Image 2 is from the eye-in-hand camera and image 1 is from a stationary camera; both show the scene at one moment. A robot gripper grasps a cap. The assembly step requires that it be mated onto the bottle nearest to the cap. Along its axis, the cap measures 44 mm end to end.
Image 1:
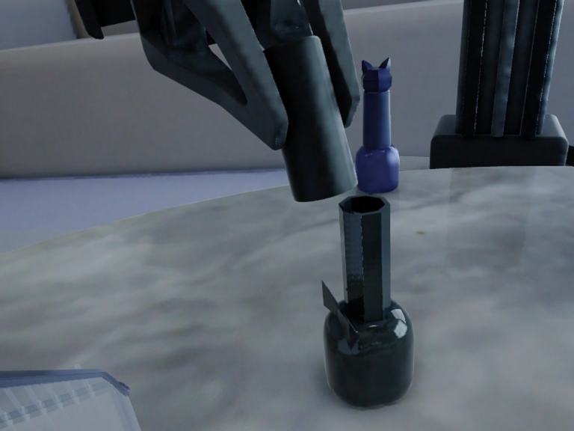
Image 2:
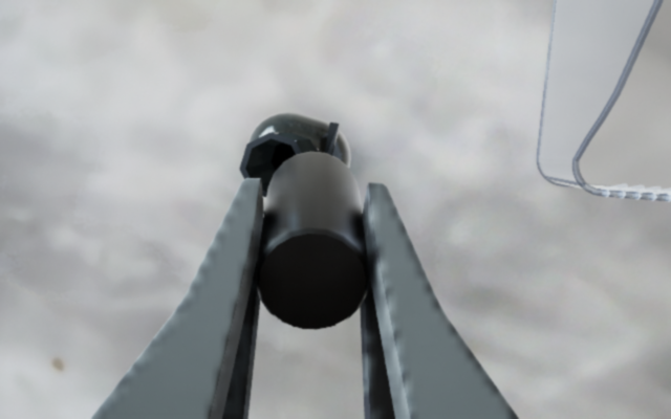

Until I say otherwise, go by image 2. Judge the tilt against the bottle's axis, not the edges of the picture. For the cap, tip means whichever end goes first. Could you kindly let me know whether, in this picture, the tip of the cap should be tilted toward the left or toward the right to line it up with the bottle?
The tip should be tilted toward the right.
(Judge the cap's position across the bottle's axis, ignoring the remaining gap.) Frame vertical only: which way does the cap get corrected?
Toward the top
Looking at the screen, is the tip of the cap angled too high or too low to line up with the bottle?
Too high
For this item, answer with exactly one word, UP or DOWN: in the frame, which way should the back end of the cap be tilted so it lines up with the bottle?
UP
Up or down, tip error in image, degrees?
Up 14°
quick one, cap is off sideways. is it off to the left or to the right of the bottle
to the right
